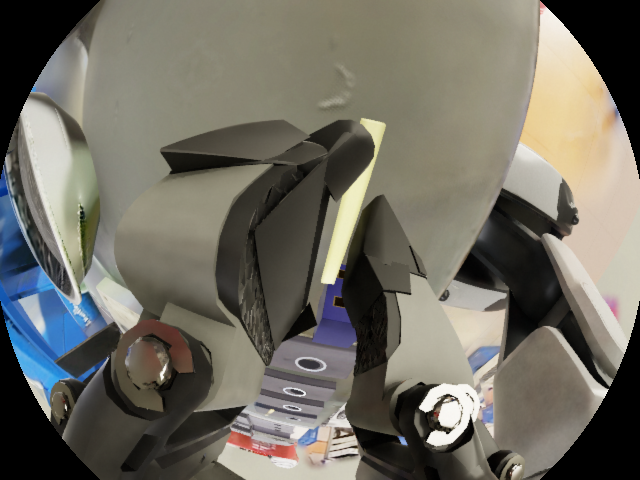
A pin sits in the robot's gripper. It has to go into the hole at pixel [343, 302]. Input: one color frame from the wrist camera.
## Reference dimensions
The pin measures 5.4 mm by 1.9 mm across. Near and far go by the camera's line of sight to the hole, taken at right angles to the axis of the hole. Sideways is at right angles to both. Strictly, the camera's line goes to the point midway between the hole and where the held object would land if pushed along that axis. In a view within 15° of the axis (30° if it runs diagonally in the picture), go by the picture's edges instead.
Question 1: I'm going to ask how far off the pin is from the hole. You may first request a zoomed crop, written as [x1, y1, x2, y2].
[270, 220, 370, 320]
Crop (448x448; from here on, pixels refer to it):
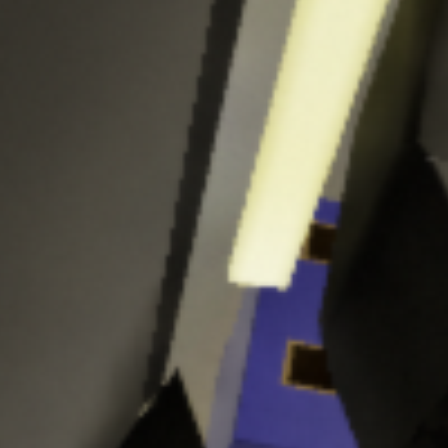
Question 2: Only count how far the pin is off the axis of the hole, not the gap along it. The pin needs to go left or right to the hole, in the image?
Right
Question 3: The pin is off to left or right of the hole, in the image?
Left
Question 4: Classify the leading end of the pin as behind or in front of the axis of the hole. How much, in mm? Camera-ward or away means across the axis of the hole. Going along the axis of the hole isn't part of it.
Behind, 5.0 mm
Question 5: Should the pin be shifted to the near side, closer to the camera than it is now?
Yes
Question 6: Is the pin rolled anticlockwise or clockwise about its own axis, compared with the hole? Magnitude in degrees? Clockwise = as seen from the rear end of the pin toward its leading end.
Anticlockwise, 6 deg
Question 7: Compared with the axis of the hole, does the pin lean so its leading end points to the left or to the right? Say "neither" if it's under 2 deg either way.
neither
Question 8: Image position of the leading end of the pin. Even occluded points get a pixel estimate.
(258, 276)
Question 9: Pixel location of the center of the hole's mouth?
(330, 370)
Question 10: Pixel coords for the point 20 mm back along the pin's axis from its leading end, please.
(297, 146)
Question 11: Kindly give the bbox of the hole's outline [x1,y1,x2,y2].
[287, 343, 371, 397]
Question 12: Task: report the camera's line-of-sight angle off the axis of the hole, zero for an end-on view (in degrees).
27 deg
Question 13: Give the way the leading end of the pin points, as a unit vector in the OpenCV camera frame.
[-0.13, 0.65, 0.75]
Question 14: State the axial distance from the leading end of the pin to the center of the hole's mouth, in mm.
2.5 mm
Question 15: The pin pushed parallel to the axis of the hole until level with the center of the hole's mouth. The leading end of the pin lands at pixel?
(254, 288)
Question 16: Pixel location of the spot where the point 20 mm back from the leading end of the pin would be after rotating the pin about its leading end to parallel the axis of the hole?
(298, 151)
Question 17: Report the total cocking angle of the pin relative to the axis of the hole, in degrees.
2 deg
